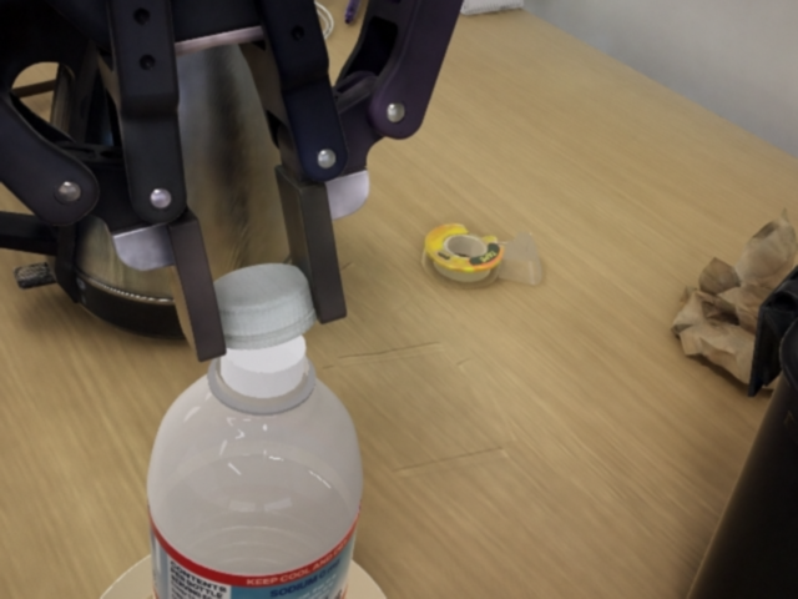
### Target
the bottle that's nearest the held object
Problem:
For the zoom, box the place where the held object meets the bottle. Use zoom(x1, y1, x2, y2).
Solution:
zoom(170, 250, 320, 400)
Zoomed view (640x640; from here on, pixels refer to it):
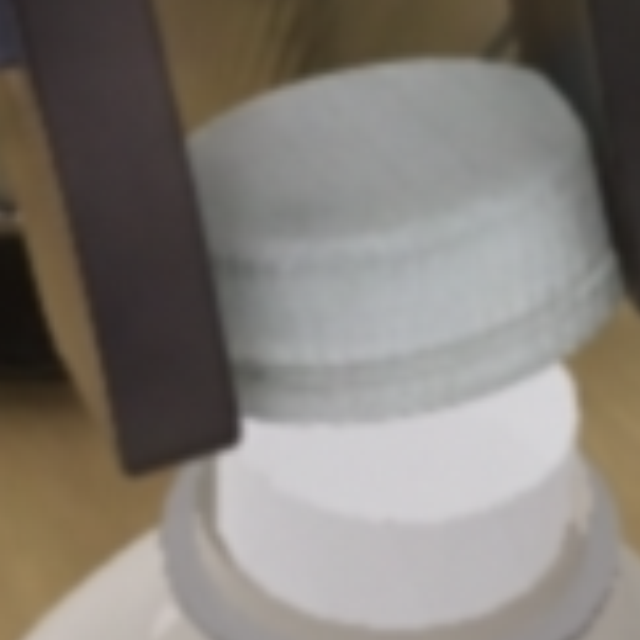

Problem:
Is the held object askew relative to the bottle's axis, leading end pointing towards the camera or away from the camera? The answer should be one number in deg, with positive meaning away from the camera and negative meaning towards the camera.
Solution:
-13

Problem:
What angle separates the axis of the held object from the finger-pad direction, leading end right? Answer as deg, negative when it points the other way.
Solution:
0

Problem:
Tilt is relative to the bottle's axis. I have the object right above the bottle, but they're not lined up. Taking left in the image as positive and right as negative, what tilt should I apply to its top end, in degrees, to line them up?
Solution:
-14°

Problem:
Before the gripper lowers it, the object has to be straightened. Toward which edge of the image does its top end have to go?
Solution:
Right
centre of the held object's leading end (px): (402, 313)
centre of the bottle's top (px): (399, 401)
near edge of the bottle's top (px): (393, 522)
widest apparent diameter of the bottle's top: 359 px
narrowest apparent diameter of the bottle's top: 232 px
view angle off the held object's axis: 64°
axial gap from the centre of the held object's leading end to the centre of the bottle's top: 7.0 mm
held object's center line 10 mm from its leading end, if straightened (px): (408, 185)
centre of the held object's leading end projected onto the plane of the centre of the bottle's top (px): (398, 400)
